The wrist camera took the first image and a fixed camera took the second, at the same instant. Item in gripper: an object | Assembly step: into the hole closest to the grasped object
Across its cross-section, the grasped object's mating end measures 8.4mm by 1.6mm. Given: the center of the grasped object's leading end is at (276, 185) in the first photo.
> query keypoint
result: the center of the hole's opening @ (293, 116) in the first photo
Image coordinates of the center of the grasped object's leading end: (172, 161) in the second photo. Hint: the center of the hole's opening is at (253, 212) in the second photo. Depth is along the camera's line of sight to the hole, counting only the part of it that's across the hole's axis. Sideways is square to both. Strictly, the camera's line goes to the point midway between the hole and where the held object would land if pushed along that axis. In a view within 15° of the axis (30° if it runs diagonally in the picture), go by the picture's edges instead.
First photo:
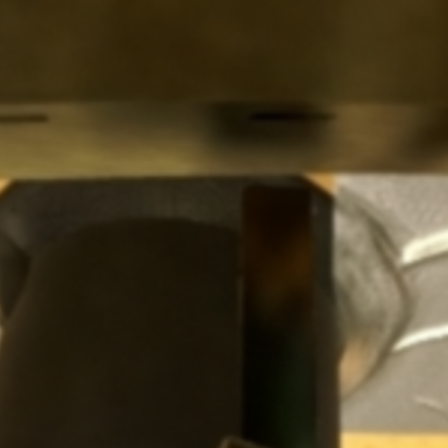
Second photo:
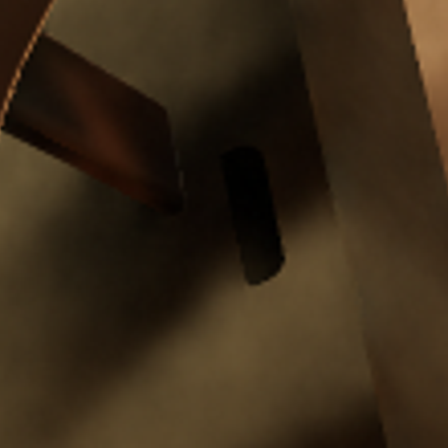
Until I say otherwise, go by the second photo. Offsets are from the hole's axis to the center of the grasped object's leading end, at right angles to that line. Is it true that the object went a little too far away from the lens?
Yes
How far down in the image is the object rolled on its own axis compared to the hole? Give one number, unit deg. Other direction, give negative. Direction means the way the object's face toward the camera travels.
-1
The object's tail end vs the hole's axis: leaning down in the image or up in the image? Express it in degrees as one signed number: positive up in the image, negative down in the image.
+5
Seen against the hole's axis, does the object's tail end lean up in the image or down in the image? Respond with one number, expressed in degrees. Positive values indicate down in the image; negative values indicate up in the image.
-5
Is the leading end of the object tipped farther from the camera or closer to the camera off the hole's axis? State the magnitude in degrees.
farther, 2 degrees
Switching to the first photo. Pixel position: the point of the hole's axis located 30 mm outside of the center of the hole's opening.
(307, 381)
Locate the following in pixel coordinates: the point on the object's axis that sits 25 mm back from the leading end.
(283, 408)
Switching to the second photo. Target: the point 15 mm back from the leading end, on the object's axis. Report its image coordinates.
(41, 87)
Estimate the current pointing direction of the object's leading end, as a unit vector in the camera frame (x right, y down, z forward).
[0.60, 0.17, 0.78]
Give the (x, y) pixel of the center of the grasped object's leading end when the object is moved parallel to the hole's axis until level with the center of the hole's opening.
(238, 188)
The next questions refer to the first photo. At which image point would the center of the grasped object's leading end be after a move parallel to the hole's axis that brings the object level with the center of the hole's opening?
(273, 118)
